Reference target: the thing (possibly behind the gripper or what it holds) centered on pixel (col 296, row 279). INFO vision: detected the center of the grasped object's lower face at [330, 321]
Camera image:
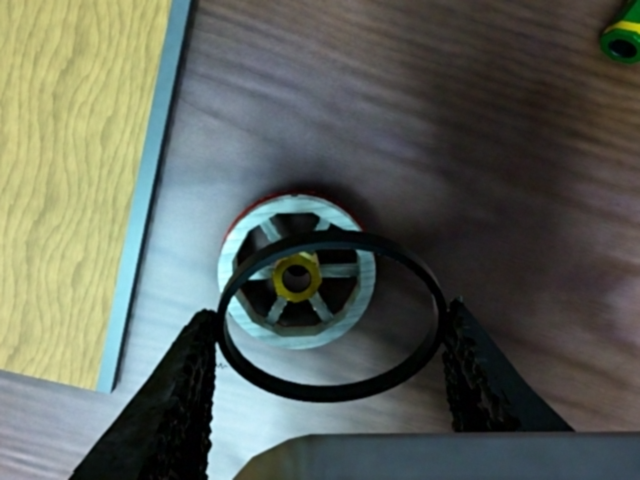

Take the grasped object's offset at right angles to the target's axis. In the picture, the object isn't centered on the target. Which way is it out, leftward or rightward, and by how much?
Rightward, 11.9 mm
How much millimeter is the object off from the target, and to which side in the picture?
11.9 mm to the right
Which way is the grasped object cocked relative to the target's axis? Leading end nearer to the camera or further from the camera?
nearer
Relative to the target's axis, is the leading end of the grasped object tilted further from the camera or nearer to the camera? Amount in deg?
nearer, 25 deg
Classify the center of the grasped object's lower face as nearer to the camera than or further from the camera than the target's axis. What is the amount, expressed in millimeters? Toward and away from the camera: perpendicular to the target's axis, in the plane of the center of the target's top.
further, 5.0 mm
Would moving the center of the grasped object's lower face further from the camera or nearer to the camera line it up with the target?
nearer
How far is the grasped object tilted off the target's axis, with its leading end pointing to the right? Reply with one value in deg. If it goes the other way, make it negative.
0
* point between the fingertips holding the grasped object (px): [330, 315]
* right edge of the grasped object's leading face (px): [440, 318]
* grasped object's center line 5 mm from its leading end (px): [331, 333]
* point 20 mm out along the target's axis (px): [295, 294]
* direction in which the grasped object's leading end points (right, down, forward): [-0.04, -0.57, 0.82]
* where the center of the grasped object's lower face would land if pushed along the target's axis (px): [326, 290]
